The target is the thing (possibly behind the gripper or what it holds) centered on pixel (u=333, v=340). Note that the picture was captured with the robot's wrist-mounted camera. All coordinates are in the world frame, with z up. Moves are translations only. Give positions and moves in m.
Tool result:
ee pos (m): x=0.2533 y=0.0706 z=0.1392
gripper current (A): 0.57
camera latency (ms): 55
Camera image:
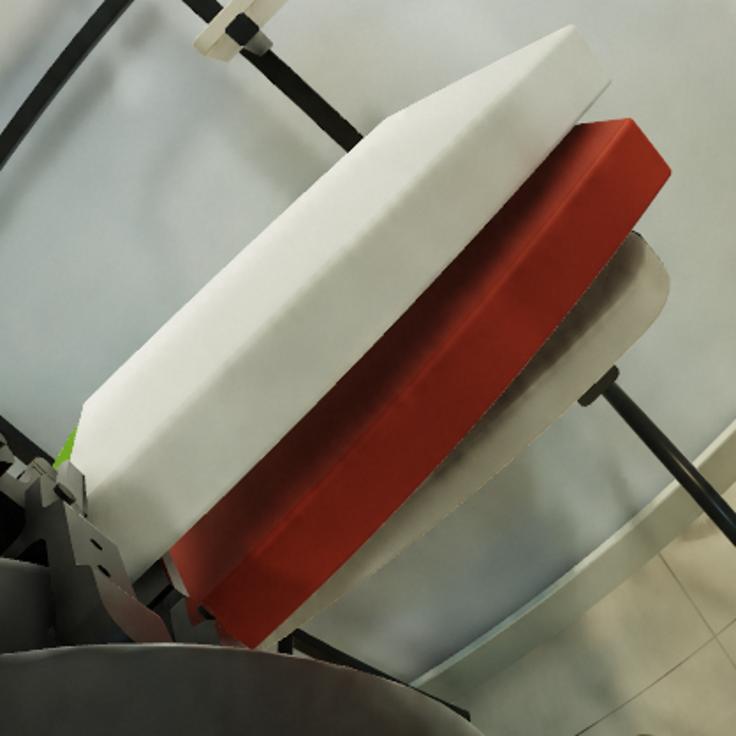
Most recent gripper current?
0.57 A
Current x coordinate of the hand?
0.2533
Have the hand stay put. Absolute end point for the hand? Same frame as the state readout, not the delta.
x=0.2533 y=0.0706 z=0.1392
